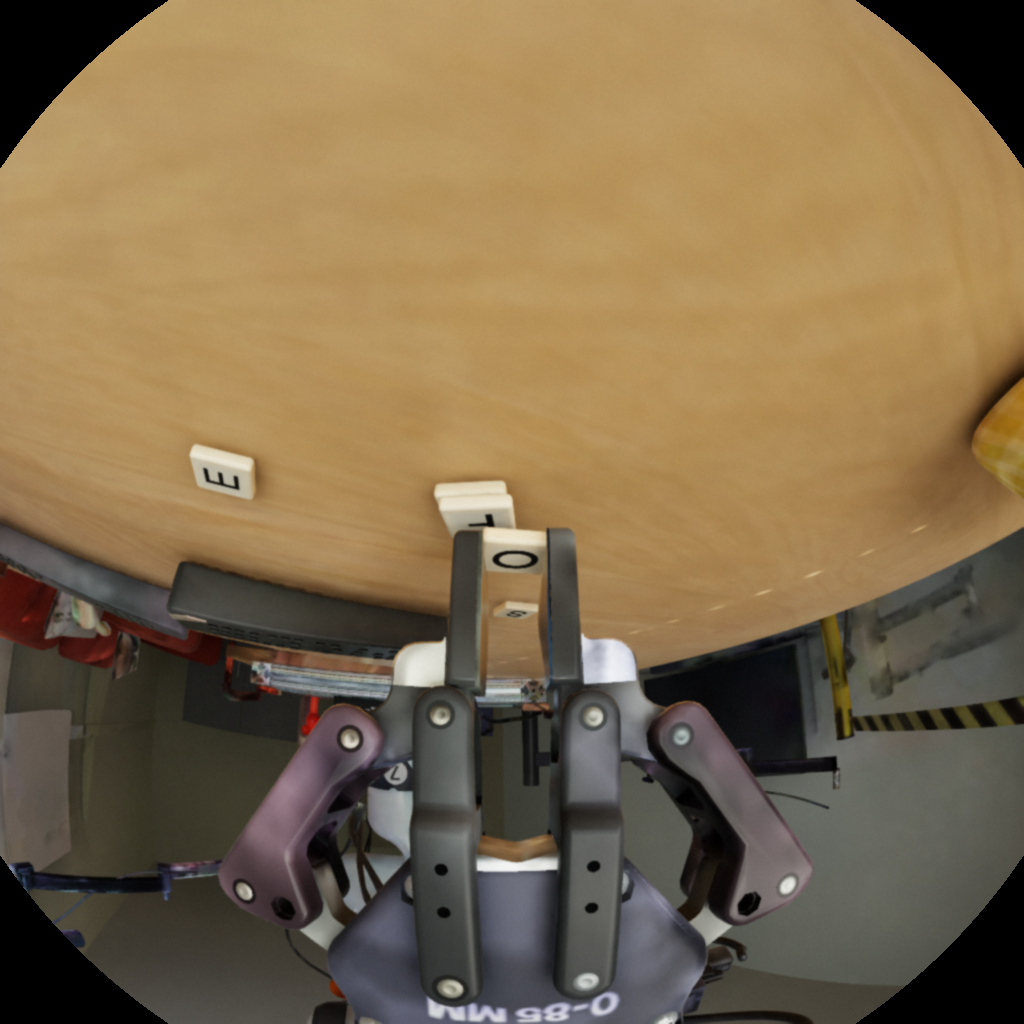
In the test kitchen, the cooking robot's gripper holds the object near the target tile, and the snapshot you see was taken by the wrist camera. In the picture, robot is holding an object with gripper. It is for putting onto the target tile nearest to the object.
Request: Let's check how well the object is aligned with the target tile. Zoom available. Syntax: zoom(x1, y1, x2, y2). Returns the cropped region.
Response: zoom(390, 410, 650, 670)
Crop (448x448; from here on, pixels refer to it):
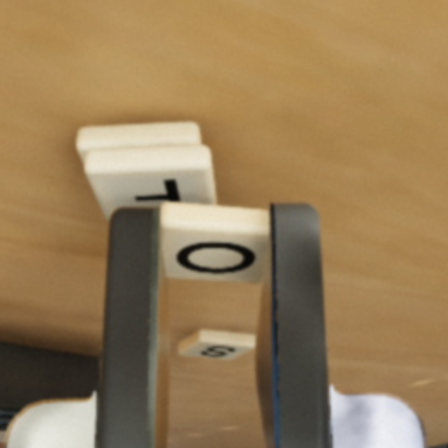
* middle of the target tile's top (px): (153, 197)
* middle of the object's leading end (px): (215, 233)
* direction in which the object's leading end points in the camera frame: [0.00, -0.85, 0.52]
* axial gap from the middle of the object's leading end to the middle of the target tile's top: 6.1 mm
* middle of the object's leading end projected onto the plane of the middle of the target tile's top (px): (214, 197)
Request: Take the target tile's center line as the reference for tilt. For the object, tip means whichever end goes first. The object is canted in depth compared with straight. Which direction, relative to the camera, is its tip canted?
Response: Away from the camera
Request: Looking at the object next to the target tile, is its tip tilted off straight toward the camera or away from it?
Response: Its tip is tilted off away from the camera.
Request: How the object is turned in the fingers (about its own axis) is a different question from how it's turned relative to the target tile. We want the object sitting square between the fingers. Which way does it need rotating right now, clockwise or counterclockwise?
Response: It needs rotating counterclockwise, by 9°.
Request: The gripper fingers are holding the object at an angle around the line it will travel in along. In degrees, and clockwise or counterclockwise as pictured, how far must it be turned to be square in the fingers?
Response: 9 degrees, counterclockwise
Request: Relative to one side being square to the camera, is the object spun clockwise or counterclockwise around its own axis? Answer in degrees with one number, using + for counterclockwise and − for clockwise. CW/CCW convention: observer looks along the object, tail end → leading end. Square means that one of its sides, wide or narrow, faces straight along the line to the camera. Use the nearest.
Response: -10
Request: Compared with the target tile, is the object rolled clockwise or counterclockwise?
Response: clockwise
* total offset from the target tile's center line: 9.5 mm
